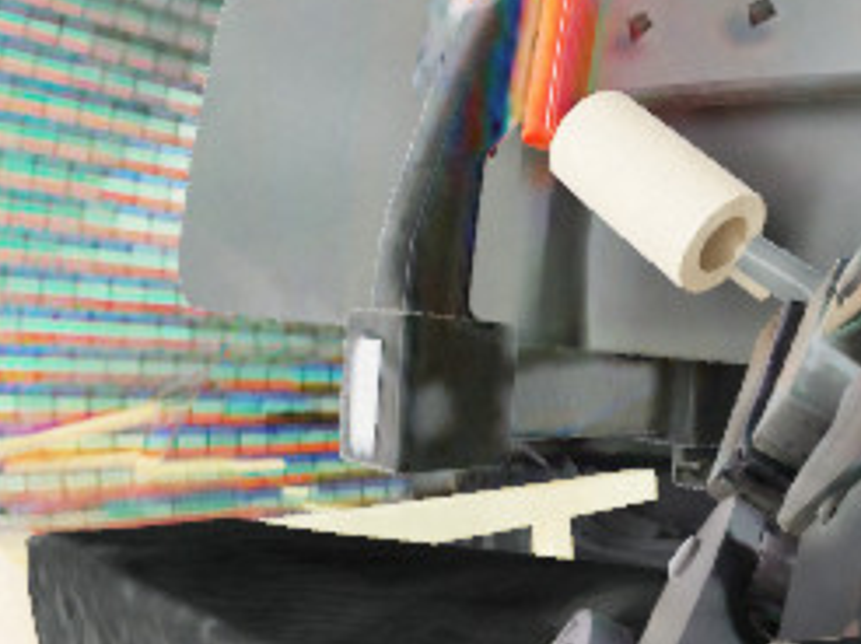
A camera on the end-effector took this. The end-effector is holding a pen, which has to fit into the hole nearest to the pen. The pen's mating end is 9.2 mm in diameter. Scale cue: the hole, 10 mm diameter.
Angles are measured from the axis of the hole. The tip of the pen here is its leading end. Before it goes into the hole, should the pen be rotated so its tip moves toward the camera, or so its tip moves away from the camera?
It should be rotated so its tip moves away from the camera.
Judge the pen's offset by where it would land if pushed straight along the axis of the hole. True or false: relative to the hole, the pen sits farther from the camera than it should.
False
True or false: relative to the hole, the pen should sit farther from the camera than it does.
True
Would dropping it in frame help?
Yes
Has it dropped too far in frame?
No
